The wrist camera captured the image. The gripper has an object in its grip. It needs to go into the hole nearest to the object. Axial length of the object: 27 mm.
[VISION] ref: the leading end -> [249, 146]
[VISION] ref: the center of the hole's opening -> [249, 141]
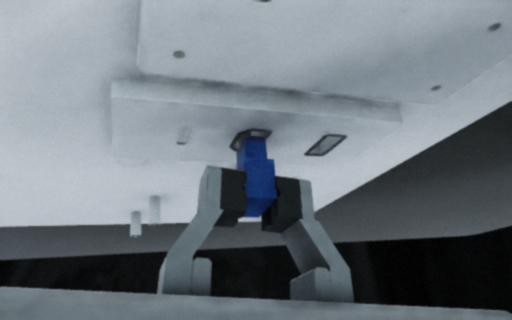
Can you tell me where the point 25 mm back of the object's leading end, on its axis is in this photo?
[254, 202]
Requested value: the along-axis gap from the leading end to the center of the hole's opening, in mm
3.4 mm
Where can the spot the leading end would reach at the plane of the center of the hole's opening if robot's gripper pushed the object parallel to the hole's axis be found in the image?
[248, 139]
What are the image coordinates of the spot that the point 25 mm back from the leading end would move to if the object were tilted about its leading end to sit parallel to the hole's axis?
[255, 204]
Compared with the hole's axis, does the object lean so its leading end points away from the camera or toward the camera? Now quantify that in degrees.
Away, 6°
